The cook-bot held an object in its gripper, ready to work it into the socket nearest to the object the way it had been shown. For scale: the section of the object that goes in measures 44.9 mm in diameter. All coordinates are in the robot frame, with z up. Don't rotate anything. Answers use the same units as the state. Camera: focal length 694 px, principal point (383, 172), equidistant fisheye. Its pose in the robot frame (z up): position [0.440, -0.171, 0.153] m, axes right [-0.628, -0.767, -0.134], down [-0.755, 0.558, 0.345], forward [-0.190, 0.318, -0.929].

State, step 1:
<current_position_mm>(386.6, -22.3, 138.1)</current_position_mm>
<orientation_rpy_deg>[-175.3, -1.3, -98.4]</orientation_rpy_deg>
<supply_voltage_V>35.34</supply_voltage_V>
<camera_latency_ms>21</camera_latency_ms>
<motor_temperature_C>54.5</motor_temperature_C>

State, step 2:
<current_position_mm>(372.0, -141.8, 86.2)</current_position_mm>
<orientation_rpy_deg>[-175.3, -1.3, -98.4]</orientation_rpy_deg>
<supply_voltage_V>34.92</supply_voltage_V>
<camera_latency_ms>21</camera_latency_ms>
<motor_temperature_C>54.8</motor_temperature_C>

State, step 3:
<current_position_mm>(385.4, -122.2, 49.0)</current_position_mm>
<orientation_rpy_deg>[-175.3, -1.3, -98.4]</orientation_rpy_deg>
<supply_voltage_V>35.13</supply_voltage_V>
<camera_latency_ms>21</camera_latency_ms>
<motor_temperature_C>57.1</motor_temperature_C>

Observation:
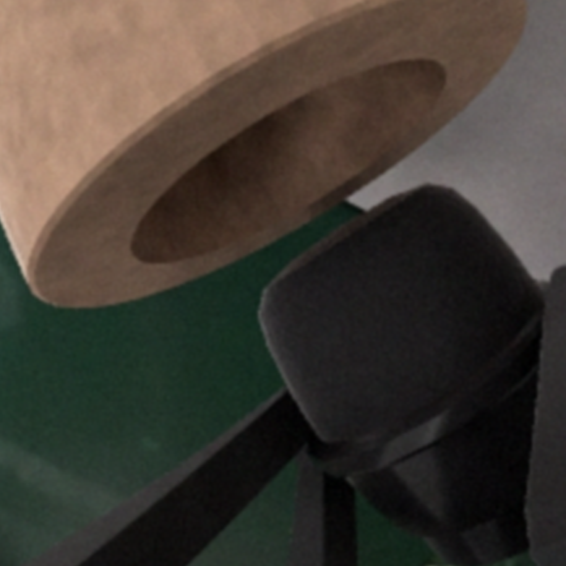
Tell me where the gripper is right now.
(385.4, -122.2, 49.0)
